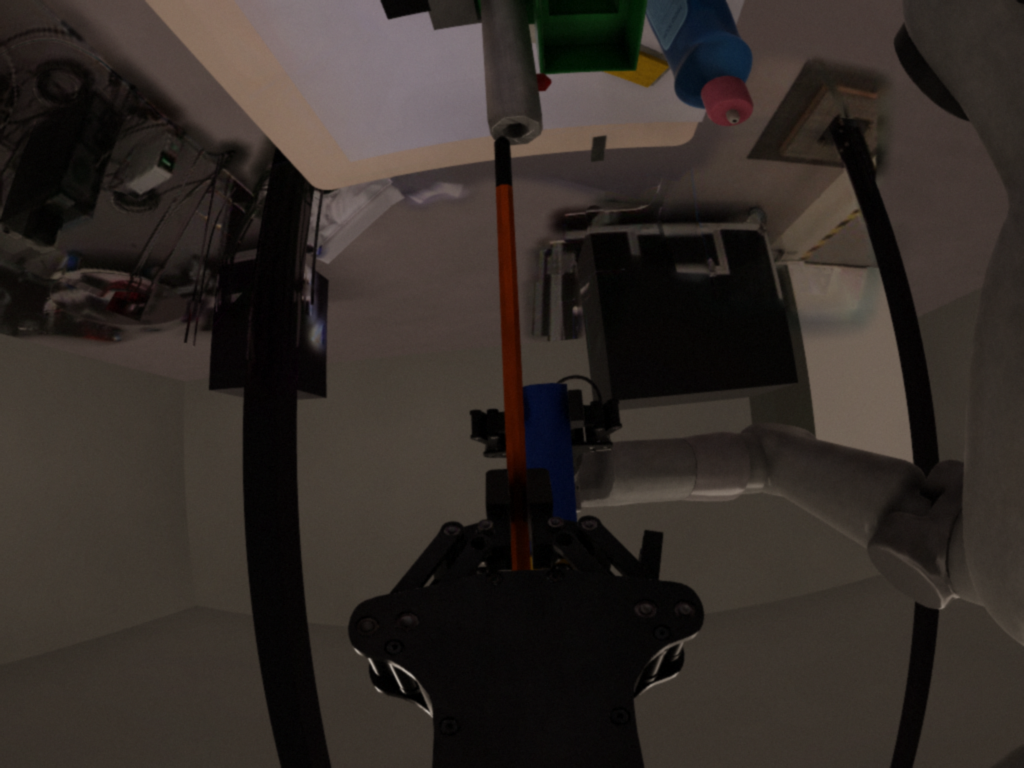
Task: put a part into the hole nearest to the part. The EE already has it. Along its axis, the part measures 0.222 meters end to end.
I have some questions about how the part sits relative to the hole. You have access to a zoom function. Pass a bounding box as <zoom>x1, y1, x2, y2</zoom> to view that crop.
<zoom>450, 80, 550, 180</zoom>
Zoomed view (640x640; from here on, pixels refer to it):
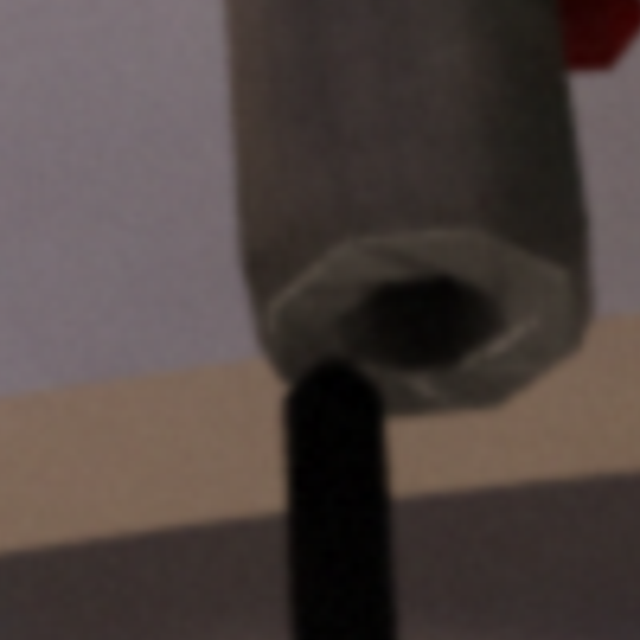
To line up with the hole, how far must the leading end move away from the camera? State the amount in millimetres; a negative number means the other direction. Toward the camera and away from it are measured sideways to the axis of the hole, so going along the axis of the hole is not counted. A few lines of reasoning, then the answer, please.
Leading end at (332, 377), hole at (424, 329)
Gap along the axis ≈ 1.0 mm
Pushed straight in, it lands at (331, 366)
Its miss has a component of 29.6 px away from the camera
Scale that way ≈ 8.54 px/mm
Offset = 29.6 / 8.54 = 3.5 mm
=> -3.5
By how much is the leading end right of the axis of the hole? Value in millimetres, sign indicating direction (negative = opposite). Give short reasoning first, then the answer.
Leading end at (332, 377), hole at (424, 329)
Gap along the axis ≈ 1.0 mm
Pushed straight in, it lands at (331, 366)
Its miss has a component of 96.0 px left
Scale that way ≈ 14.37 px/mm
Offset = 96.0 / 14.37 = 6.7 mm
=> -6.7
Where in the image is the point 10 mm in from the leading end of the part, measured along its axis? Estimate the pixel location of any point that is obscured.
(337, 487)
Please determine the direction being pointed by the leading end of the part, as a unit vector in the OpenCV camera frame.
[-0.04, -0.98, 0.17]
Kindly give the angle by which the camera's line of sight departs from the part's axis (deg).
51
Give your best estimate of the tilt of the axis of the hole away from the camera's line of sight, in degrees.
51
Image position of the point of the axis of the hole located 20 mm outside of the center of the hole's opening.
(446, 556)
